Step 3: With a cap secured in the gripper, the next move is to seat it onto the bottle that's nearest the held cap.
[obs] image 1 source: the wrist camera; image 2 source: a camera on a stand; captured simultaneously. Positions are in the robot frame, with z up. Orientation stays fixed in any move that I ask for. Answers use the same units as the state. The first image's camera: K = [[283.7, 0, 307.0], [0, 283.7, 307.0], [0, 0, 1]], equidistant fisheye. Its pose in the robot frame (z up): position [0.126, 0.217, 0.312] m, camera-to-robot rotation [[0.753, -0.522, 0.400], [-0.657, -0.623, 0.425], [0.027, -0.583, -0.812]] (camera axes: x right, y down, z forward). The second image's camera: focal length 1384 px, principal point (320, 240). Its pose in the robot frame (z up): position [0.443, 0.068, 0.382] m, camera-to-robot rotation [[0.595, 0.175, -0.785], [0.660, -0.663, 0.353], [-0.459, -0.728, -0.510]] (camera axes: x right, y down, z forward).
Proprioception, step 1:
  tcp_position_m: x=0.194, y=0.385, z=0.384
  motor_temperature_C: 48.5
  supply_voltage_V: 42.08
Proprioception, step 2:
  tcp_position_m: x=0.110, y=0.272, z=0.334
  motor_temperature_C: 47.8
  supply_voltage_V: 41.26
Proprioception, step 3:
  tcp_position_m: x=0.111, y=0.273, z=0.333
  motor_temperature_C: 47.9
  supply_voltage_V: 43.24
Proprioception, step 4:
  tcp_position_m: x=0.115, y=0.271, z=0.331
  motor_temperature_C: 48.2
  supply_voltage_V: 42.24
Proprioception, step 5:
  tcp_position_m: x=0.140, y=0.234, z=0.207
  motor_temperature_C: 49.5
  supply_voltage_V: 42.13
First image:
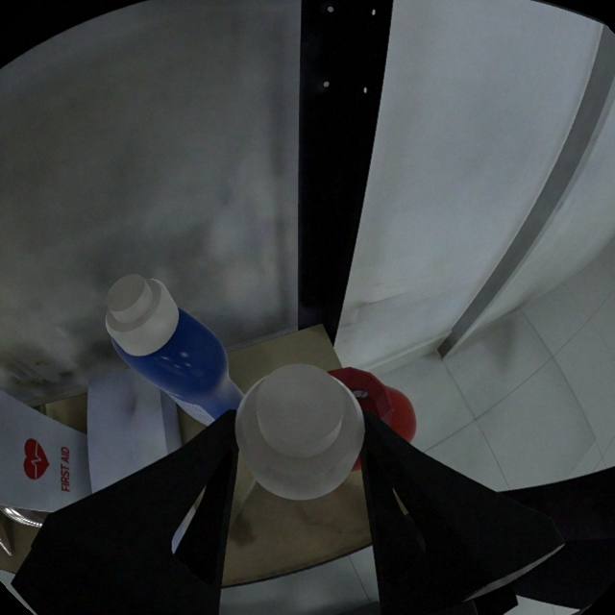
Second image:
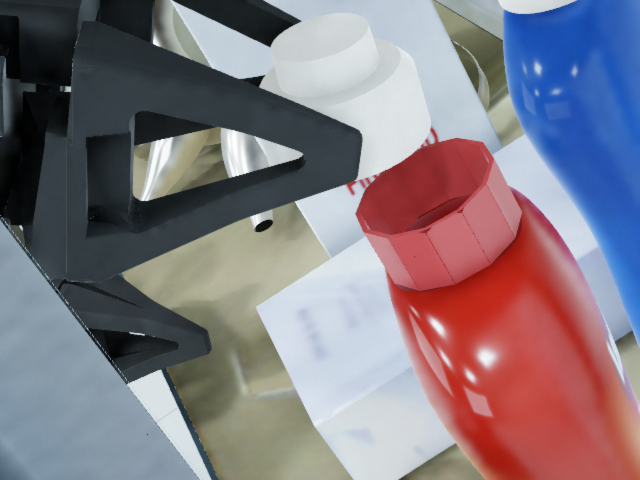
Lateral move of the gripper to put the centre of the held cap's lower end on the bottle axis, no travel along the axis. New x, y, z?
x=0.168, y=0.232, z=0.207
